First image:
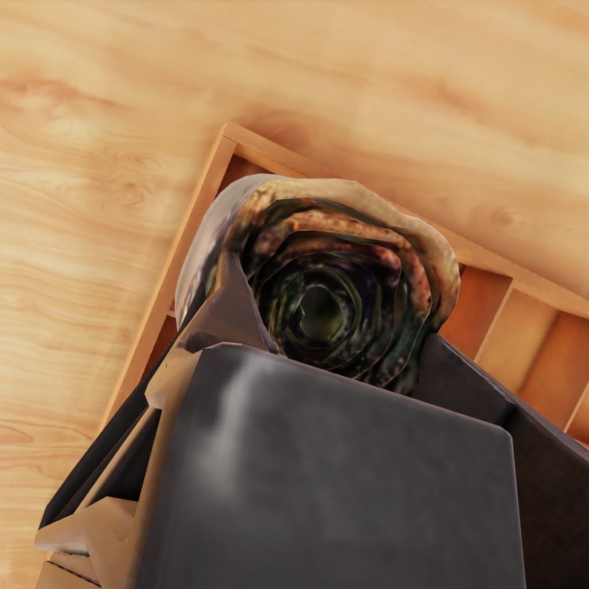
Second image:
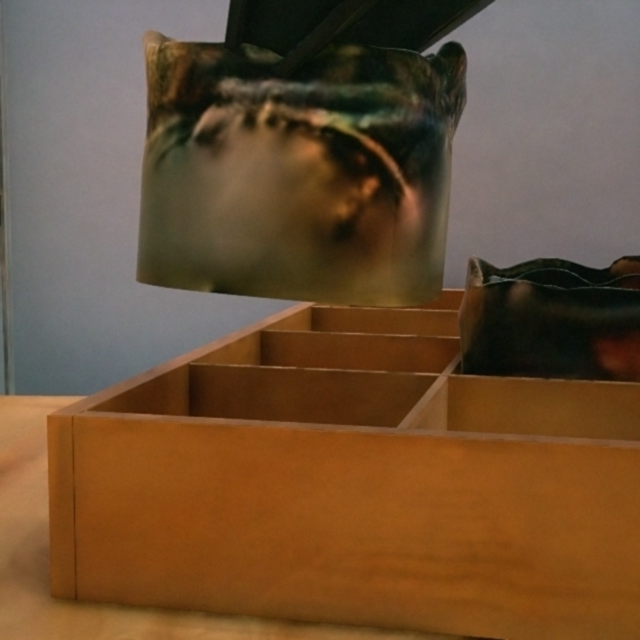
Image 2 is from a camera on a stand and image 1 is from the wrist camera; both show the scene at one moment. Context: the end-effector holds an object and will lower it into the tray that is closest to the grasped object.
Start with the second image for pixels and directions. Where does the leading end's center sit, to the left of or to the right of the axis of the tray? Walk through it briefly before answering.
Leading end at (294, 289), tray at (276, 392)
Gap along the axis ≈ 30.0 mm
Pushed straight in, it lands at (293, 397)
Its miss has a component of 17.2 px to the right
Scale that way ≈ 3.59 px/mm
Offset = 17.2 / 3.59 = 4.8 mm
Final answer: Right

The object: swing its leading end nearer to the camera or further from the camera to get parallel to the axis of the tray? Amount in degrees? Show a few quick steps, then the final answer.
If it were straight, the object would be seen about 84° from end-on
It's seen about 85° from end-on
Its tail end leans 85 - 84 = 1° further from the camera, so its leading end points nearer to the camera
Final answer: Further, 1°

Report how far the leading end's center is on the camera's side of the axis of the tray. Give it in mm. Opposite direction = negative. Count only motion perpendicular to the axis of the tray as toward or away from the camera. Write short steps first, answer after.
The second image: leading end at (294, 289), tray at (276, 392)
The first image: leading end at (281, 281), tray at (283, 261)
Let g be the gap along the axis, d the offset away from the second image's camera, and s the offset to the right in the second image
s ≈ 4.8 mm
In the second image it looks 28.2 mm out along the axis: 0.98 g + 0.18 d = 28.2
In the first image it looks 3.8 mm out along the axis: 0.27 g + 0.88 d + 0.39 s = 3.8
Solving: g = 30.1 mm, d = -7.0 mm
Final answer: 7.0

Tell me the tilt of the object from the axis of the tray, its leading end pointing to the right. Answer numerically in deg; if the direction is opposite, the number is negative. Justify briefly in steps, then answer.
Leading end at (294, 289)
50 mm back along its center line: (306, 103)
If it were straight, that would be at (294, 103)
The difference has a component of 11.4 px to the right
At about 3.73 px/mm, that's 11.4 / 3.73 = 3.1 mm
Its tail end leans asin(3.1 / 50) = 4° that way, so its leading end points to the left
Final answer: -4
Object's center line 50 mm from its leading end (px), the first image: (317, 320)
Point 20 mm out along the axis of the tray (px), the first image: (293, 268)
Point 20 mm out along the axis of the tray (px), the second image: (276, 322)
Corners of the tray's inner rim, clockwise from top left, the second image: (82, 413), (187, 363), (440, 375), (394, 430)
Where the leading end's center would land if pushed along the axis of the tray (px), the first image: (267, 269)

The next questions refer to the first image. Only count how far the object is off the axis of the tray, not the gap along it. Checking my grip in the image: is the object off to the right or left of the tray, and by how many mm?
Left, 7.9 mm
